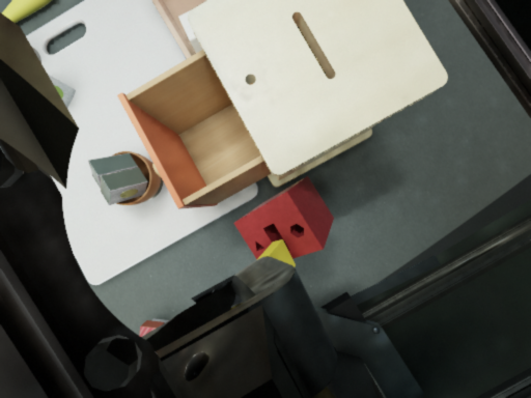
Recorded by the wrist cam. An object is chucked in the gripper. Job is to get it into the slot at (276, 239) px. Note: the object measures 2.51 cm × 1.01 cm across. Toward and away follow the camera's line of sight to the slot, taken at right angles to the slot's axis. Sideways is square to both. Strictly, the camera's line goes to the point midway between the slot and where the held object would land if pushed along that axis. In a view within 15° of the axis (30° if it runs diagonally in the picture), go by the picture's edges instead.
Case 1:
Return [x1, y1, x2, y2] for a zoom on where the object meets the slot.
[220, 200, 330, 310]
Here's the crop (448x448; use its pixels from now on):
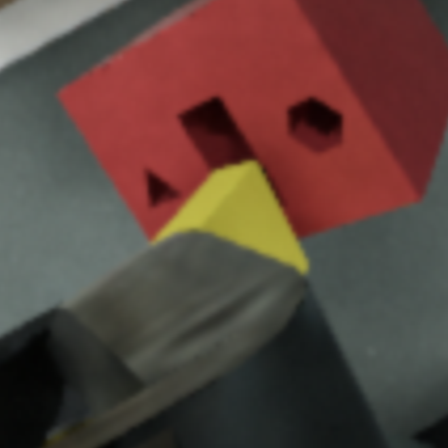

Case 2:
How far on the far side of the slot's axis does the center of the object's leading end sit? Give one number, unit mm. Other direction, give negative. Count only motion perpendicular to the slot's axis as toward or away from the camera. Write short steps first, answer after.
Leading end at (263, 215), slot at (231, 160)
Gap along the axis ≈ 3.6 mm
Pushed straight in, it lands at (270, 205)
Its miss has a component of 10.9 px farther from the camera
Scale that way ≈ 3.69 px/mm
Offset = 10.9 / 3.69 = 3.0 mm
Answer: 3.0

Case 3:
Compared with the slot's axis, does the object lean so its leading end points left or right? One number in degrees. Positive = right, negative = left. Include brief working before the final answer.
Leading end at (263, 215)
10 mm back along its center line: (243, 243)
If it were straight, that would be at (244, 243)
The difference has a component of 1.0 px left
At about 5.34 px/mm, that's 1.0 / 5.34 = 0.2 mm
Its tail end leans asin(0.2 / 10) = 1° that way, so its leading end points right
Answer: 1

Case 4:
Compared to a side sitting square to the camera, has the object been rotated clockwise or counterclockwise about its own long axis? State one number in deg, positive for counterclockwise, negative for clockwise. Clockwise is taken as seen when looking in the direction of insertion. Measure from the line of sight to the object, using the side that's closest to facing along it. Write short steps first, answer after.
Across its leading end, its midline runs from (237, 161) to (290, 267)
Square to the camera, that would run from (215, 177) to (314, 254)
So it's rolled about 34° clockwise
Answer: -34

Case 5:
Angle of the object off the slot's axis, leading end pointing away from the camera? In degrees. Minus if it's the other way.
-1

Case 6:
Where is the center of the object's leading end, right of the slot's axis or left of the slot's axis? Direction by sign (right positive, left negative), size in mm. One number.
11.9

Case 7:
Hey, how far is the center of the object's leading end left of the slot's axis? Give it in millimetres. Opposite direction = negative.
-11.9
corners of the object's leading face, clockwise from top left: (218, 166), (256, 156), (310, 265), (270, 270)
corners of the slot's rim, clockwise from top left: (175, 115), (218, 94), (289, 207), (243, 223)
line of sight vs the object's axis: 42°
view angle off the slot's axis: 40°
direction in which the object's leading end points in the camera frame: [0.48, -0.30, 0.82]
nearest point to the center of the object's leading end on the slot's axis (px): (223, 169)
